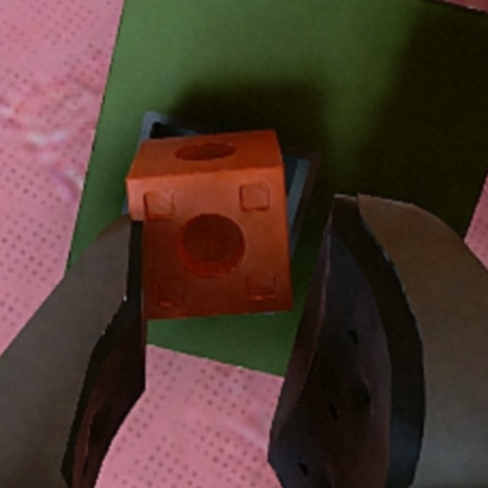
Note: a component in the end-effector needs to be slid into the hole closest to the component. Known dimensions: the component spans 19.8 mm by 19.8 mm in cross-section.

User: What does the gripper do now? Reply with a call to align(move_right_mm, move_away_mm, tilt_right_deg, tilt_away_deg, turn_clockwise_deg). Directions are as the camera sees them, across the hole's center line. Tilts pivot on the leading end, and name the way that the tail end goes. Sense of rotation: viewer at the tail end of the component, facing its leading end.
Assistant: align(0.0, 3.1, 0, -1, 19)
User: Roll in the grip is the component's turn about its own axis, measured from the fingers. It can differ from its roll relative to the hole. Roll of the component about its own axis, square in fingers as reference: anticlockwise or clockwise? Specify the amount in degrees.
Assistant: anticlockwise, 7.9°
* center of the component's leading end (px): (213, 198)
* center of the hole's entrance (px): (212, 216)
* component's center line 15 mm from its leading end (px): (211, 232)
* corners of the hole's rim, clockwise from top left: (152, 121), (311, 160), (268, 305), (117, 269)
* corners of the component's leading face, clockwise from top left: (140, 139), (275, 128), (283, 254), (154, 264)
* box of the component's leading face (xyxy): [140, 128, 283, 264]
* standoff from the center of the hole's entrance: 0.7 mm
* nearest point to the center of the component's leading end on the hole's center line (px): (212, 217)
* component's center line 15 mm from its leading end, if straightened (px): (211, 231)
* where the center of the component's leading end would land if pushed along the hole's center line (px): (213, 196)
